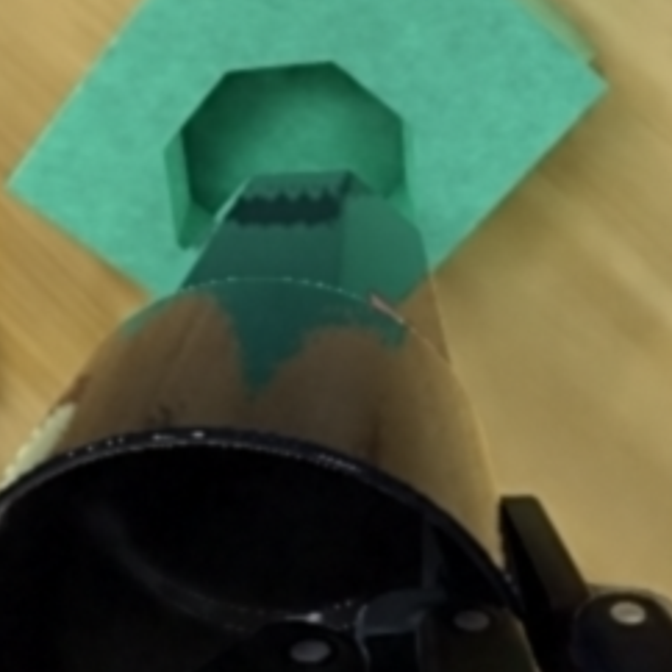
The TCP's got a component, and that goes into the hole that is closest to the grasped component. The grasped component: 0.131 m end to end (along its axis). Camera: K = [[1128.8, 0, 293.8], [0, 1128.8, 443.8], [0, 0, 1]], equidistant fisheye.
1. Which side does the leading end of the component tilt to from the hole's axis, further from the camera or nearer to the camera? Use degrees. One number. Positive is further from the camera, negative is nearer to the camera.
-1.1

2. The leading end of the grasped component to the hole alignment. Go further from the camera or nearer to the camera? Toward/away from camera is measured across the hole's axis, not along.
nearer

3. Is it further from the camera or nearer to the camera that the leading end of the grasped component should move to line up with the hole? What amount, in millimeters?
nearer, 13.2 mm

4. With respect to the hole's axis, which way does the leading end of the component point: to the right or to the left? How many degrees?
right, 4.9°

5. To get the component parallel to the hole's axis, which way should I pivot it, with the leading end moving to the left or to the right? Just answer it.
left

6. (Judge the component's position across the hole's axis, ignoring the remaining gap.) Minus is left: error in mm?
4.1 mm
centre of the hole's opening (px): (292, 185)
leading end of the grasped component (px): (310, 278)
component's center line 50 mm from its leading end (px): (288, 386)
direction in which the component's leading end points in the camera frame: [0.09, -0.52, 0.85]
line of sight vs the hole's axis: 17.5°
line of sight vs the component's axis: 23.7°
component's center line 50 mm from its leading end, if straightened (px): (312, 382)
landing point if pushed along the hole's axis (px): (309, 236)
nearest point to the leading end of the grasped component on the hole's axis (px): (291, 223)
